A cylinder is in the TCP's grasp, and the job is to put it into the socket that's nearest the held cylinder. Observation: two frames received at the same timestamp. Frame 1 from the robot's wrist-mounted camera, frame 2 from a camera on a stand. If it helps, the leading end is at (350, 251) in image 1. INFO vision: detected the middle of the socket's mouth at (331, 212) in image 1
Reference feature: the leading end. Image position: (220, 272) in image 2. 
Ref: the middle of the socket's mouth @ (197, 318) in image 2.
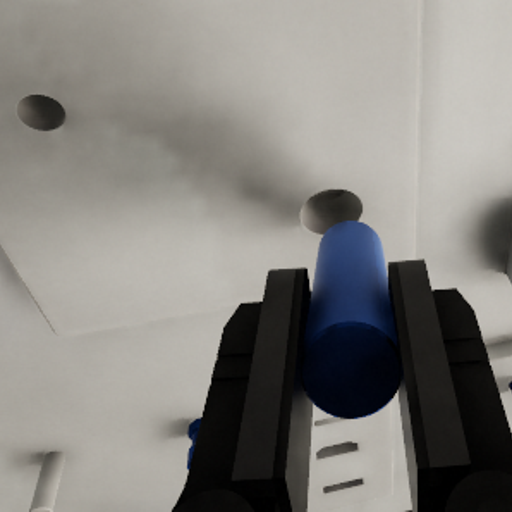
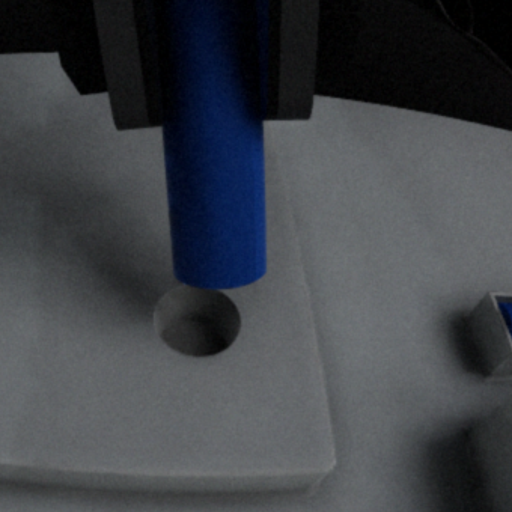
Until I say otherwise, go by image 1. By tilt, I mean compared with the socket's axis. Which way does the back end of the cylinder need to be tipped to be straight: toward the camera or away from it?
The back end needs to be tipped away from the camera.
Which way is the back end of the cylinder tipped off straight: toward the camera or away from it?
The back end is tipped toward the camera.
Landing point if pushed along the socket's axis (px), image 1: (341, 210)
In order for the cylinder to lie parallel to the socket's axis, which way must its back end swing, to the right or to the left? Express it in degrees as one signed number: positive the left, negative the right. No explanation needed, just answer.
-5.1
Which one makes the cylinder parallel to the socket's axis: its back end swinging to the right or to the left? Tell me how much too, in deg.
Right, 5.1°
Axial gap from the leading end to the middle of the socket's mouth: 14.0 mm
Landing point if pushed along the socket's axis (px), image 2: (211, 318)
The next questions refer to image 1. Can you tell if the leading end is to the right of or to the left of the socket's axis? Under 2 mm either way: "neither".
Right
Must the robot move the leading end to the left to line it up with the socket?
Yes
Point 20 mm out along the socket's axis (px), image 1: (344, 273)
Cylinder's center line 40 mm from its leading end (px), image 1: (350, 340)
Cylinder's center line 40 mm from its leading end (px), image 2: (207, 33)
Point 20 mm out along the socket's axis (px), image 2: (208, 248)
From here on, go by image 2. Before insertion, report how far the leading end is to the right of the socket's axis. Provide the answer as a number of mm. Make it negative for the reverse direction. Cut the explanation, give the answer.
+2.6
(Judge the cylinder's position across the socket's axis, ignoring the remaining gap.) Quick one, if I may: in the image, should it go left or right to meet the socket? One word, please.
left
